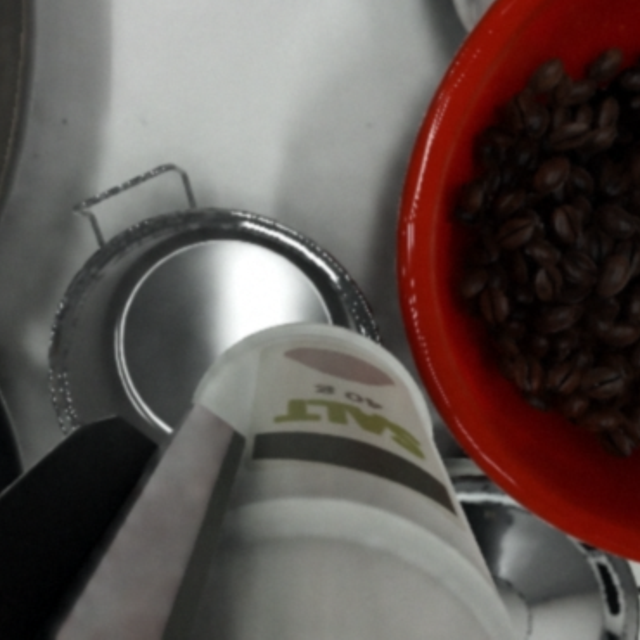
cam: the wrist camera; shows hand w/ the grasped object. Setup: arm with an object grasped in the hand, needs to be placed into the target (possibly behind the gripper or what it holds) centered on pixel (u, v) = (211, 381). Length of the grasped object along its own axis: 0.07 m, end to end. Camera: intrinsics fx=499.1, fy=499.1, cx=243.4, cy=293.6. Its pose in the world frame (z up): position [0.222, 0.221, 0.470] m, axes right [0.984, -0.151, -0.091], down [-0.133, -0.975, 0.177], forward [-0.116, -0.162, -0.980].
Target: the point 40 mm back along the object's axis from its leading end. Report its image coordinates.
(311, 596)

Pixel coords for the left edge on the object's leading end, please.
(190, 411)

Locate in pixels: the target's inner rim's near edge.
(242, 216)

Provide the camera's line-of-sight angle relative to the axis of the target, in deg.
22 deg

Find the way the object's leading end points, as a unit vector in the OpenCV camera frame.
[0.11, -0.17, 0.98]

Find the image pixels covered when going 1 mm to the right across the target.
3.4

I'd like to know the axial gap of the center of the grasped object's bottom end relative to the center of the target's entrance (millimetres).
47 mm

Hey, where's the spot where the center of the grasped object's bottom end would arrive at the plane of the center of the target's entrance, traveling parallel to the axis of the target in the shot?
(300, 362)

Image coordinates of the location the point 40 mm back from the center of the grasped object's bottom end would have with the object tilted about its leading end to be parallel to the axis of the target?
(316, 599)

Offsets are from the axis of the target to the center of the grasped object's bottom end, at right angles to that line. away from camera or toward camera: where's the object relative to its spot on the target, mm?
toward camera, 11 mm

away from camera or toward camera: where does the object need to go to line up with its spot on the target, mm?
away from camera, 11 mm

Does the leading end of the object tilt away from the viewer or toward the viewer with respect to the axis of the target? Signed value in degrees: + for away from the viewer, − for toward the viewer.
0

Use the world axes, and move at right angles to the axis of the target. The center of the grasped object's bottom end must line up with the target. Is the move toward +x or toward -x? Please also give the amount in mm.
-x, 26 mm

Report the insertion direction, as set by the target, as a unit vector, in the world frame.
[0.00, 0.00, -1.00]

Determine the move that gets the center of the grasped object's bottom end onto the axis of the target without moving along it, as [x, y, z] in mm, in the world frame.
[-26.4, -2.5, 0.0]

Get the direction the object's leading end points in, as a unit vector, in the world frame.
[0.02, -0.01, -1.00]
